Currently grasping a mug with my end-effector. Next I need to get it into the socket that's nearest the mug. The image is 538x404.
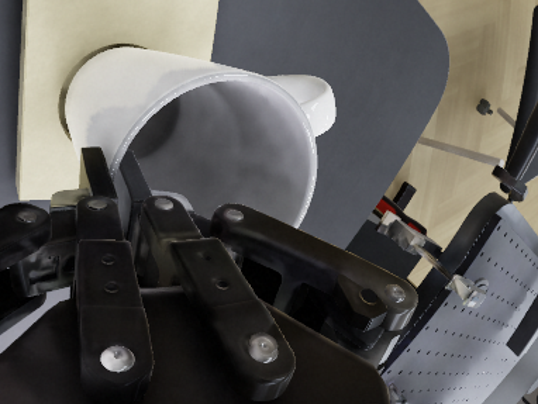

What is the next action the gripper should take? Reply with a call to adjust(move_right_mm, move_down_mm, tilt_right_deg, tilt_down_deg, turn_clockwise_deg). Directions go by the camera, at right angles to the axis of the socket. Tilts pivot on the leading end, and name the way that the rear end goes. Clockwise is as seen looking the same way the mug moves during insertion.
adjust(-0.7, 0.8, 2, 7, 0)

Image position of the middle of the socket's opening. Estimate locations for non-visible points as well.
[119, 103]

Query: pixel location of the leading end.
[123, 105]

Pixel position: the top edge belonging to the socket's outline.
[122, 43]

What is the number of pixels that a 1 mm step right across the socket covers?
1.6

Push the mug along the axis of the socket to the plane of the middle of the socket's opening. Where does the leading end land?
[120, 102]

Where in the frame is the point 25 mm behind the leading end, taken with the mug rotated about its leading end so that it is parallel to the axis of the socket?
[137, 121]
